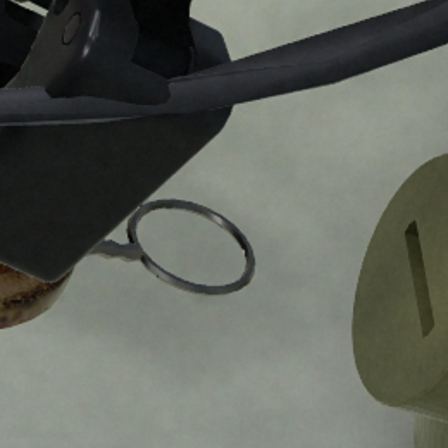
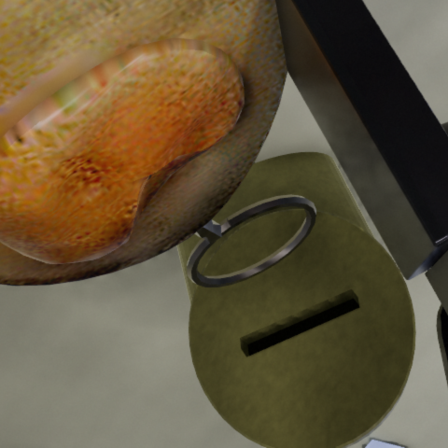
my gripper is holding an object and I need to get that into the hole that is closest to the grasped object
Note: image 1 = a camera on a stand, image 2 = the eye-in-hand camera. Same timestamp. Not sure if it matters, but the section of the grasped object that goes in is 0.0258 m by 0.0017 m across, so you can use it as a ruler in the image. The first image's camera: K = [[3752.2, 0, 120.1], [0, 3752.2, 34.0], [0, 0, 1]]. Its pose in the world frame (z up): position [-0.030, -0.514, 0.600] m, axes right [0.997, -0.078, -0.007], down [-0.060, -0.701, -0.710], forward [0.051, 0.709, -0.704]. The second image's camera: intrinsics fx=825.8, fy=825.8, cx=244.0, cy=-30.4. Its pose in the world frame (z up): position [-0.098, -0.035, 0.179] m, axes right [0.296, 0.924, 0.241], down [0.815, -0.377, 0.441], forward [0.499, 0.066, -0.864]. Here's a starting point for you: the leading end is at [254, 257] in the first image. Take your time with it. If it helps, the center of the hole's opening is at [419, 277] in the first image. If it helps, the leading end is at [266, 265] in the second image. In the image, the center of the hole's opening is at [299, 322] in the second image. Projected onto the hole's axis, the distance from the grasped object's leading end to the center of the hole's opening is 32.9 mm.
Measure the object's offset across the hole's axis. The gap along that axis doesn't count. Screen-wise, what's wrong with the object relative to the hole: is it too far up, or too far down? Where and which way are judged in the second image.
It's too far up on the screen.

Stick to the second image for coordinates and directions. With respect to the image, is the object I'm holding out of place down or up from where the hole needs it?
up

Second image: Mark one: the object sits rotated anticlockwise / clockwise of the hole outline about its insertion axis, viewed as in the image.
anticlockwise

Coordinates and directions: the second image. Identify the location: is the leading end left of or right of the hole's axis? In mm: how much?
3 mm left

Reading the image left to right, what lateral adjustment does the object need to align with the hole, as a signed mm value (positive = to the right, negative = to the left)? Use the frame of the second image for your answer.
+3 mm

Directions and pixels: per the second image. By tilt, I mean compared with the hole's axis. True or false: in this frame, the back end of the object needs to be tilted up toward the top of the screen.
False

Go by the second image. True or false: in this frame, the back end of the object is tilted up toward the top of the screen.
True

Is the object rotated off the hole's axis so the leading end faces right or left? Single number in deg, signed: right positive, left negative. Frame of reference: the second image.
4

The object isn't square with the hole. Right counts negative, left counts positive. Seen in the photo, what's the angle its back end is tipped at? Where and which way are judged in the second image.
4°

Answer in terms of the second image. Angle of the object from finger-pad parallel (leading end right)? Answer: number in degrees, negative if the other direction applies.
5
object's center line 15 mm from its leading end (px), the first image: [181, 245]
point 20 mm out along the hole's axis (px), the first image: [330, 250]
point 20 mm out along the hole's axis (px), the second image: [291, 308]
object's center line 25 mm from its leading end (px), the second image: [238, 217]
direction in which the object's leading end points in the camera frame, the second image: [0.21, 0.60, 0.77]
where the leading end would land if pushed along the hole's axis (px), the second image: [284, 294]
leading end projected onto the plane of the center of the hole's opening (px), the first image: [401, 303]

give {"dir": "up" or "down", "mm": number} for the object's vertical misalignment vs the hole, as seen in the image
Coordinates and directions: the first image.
{"dir": "down", "mm": 6}

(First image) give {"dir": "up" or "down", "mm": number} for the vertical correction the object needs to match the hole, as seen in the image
{"dir": "up", "mm": 6}
